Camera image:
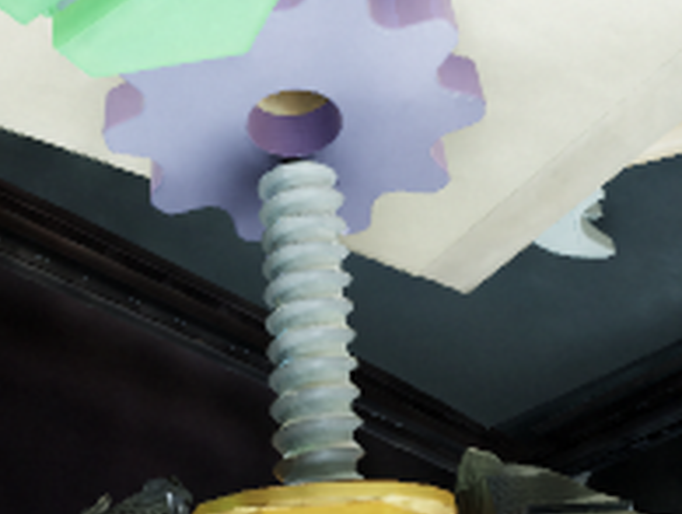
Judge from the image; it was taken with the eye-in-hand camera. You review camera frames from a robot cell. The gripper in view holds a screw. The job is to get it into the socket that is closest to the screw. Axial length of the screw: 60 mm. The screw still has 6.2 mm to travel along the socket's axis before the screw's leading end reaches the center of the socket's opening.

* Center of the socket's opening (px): (294, 124)
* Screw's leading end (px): (297, 177)
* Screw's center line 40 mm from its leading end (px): (316, 456)
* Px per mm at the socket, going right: 7.1
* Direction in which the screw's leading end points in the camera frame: [-0.04, -0.97, 0.24]
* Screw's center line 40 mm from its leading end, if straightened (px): (315, 427)
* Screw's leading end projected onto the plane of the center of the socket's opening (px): (294, 145)
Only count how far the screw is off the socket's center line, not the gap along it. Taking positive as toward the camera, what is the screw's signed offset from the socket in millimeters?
-4.4 mm
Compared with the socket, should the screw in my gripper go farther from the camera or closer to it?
It should go closer to the camera.
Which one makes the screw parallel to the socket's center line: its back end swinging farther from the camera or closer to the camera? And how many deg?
Closer, 14 deg
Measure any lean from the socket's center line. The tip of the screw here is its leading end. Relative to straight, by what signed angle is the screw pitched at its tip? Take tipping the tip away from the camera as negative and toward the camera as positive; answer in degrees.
+14°
